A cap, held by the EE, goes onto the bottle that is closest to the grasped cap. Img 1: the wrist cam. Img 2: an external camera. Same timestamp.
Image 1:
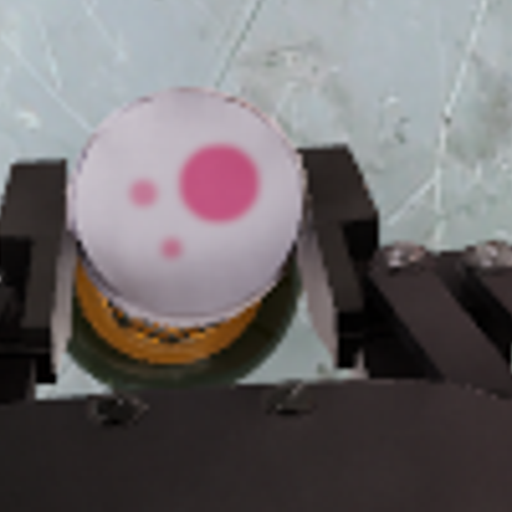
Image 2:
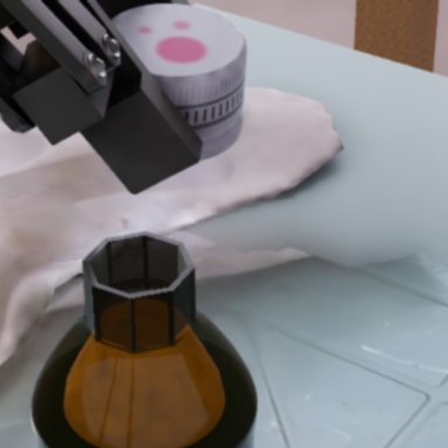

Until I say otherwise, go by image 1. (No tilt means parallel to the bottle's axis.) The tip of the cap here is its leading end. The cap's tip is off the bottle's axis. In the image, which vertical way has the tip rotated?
Down
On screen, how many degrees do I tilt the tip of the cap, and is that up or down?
4°, up
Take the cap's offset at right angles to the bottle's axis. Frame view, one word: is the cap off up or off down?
up
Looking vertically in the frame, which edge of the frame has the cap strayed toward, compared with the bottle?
The top edge
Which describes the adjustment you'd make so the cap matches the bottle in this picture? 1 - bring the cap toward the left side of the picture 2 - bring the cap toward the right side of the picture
1
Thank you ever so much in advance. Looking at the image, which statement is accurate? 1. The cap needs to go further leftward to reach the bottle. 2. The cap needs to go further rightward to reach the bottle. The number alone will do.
1
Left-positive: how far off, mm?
-2 mm
